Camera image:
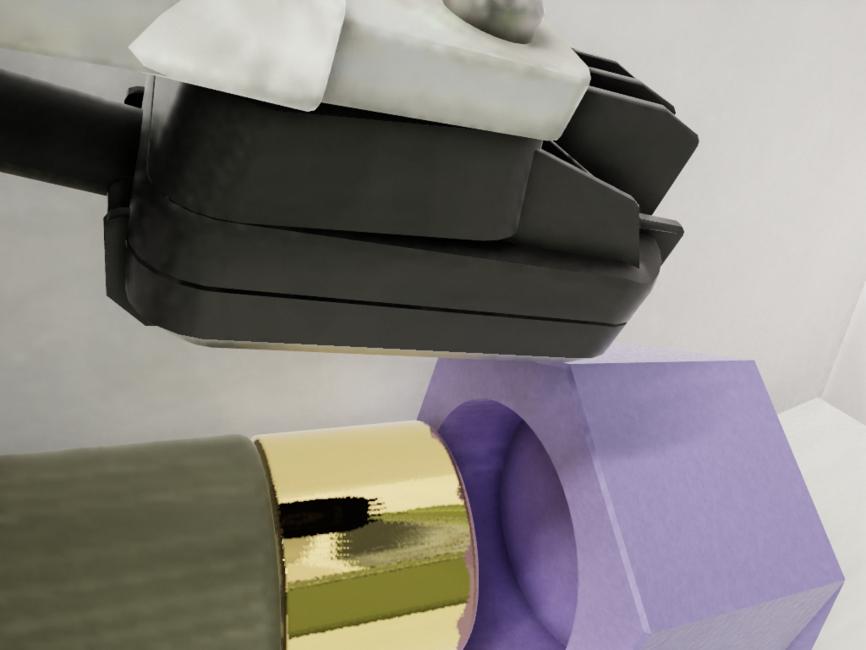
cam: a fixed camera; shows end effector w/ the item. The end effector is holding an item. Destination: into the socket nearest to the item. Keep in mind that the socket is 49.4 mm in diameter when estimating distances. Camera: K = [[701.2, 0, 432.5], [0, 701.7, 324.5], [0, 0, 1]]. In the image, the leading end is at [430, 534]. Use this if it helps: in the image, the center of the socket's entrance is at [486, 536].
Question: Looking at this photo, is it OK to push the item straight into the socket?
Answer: Not yet. Tilt the item's back end 6.6° towards the camera, pivoting on its leading end. Move the item 2.0 mm down in the image and 13.8 mm towards the camera. Then slide it straight in.
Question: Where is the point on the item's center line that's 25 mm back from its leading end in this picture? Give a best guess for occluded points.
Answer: [302, 555]
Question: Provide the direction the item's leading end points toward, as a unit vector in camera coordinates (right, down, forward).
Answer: [0.92, -0.03, 0.39]
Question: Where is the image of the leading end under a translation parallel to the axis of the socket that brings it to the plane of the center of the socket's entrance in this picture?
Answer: [448, 531]
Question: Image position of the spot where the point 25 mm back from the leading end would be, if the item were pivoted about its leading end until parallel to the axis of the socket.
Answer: [306, 553]
